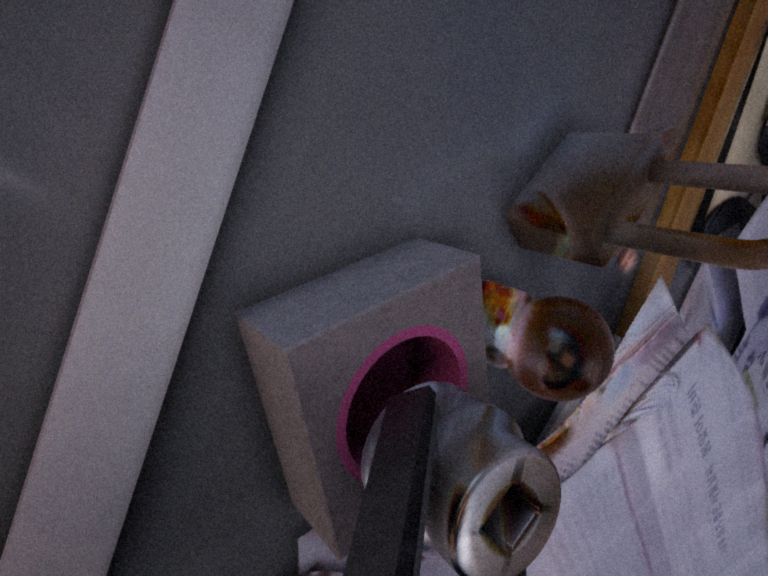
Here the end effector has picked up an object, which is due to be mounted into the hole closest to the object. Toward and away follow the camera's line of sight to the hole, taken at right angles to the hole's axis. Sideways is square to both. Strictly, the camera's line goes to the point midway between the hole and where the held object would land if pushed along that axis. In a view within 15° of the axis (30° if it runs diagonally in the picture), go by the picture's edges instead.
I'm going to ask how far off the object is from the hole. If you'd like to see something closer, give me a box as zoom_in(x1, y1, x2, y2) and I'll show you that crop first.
zoom_in(250, 206, 620, 576)
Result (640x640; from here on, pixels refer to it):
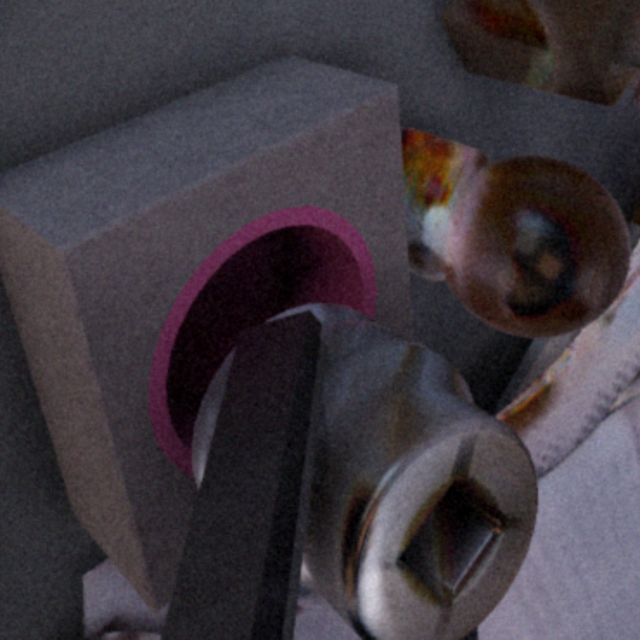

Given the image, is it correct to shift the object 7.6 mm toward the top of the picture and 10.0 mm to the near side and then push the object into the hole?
No. Tilt the object's tail end 11° to the far side, pivoting on its leading end. Then make that move, and slide it straight in.
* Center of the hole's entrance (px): (273, 346)
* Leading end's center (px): (299, 419)
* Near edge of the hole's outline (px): (199, 290)
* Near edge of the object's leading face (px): (217, 362)
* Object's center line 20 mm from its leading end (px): (370, 476)
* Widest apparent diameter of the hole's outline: 260 px
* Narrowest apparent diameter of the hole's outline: 167 px
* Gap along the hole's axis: 5.5 mm
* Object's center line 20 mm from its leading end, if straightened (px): (384, 482)
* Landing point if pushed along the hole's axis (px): (279, 403)
